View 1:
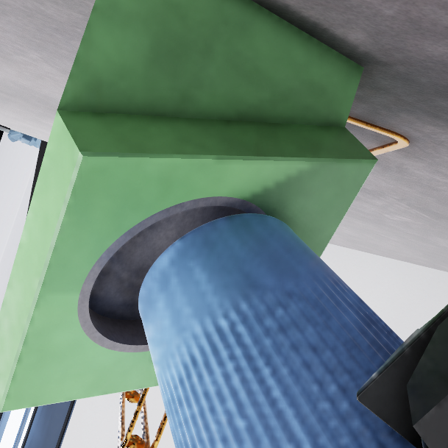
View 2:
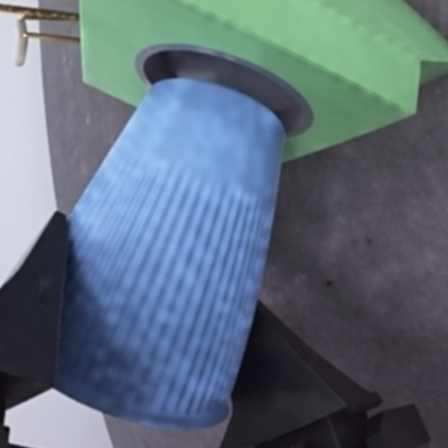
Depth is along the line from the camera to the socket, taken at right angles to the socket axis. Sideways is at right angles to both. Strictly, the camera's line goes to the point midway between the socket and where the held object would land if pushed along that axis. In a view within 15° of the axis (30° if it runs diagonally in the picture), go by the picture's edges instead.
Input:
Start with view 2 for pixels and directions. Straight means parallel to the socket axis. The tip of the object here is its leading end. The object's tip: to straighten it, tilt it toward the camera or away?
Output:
Toward, by 3.3°.
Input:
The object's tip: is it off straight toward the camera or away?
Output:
Away, by 3.3°.
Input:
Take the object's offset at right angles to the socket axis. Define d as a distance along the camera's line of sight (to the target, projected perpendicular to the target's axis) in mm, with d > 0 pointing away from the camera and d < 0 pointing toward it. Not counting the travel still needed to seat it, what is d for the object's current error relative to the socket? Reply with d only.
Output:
13
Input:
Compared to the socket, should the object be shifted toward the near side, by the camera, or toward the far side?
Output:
Toward the near side, 13 mm.
